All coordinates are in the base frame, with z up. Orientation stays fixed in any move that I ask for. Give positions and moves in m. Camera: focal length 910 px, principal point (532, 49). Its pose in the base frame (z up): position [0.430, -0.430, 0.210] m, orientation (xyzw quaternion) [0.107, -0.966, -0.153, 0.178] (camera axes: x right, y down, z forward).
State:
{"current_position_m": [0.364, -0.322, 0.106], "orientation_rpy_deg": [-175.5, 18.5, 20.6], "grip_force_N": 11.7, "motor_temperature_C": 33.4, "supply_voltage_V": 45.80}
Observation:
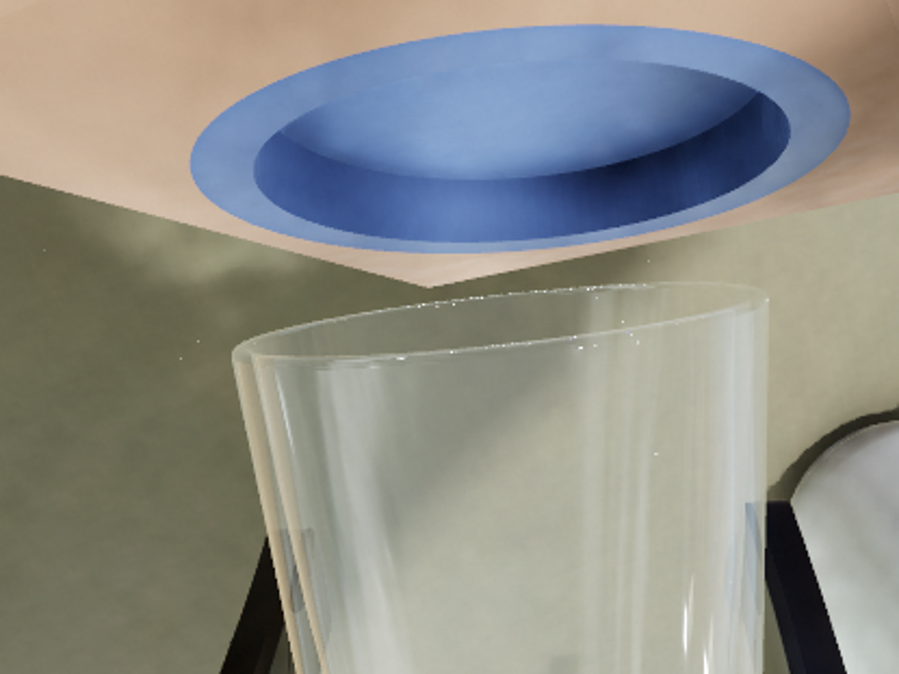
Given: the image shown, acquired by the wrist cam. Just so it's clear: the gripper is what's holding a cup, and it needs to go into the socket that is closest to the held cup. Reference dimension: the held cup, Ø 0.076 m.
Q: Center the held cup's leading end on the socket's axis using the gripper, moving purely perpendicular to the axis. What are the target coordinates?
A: [0.363, -0.329, 0.113]
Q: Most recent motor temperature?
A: 33.4 C
